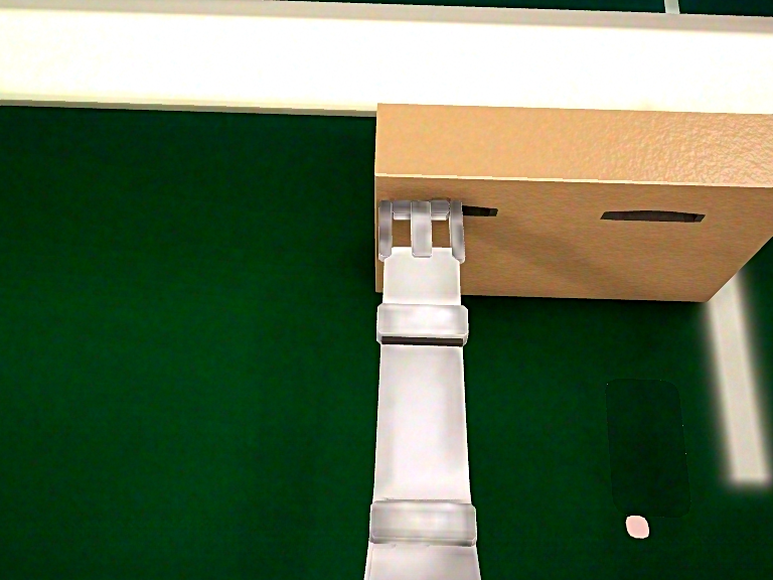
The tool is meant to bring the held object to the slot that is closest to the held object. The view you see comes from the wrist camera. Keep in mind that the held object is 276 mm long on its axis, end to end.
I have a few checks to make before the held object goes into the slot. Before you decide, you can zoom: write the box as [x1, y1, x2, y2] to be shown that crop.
[230, 130, 600, 500]
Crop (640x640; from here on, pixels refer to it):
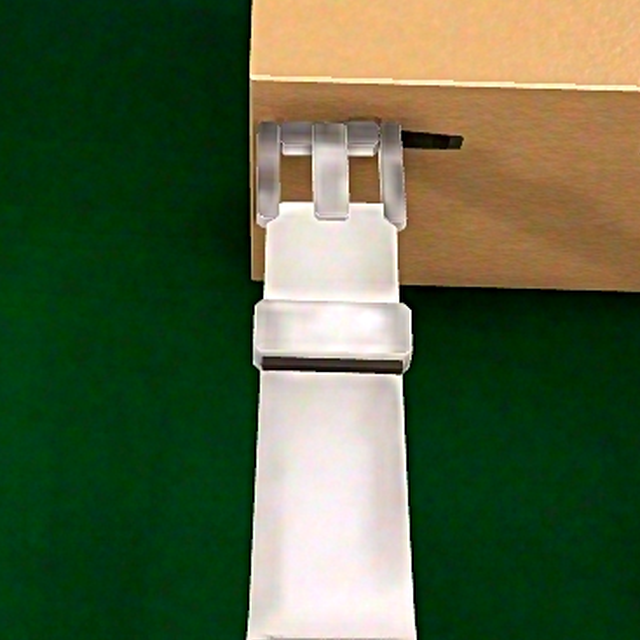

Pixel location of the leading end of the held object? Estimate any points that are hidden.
(329, 121)

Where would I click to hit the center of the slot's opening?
(375, 138)

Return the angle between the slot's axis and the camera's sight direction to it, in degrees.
61

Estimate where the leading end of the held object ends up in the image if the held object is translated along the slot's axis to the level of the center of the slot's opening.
(330, 110)

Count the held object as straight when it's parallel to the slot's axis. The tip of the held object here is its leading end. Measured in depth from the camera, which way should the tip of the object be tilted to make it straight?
Toward the camera

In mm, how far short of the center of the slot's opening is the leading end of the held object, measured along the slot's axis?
1.8 mm

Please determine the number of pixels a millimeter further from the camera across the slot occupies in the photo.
3.2

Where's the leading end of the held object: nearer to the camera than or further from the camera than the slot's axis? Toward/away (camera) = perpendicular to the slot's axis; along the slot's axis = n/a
nearer

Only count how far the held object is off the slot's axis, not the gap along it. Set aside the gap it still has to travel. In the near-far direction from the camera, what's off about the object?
It's too near the camera.

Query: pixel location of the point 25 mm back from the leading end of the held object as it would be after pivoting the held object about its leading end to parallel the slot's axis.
(327, 281)
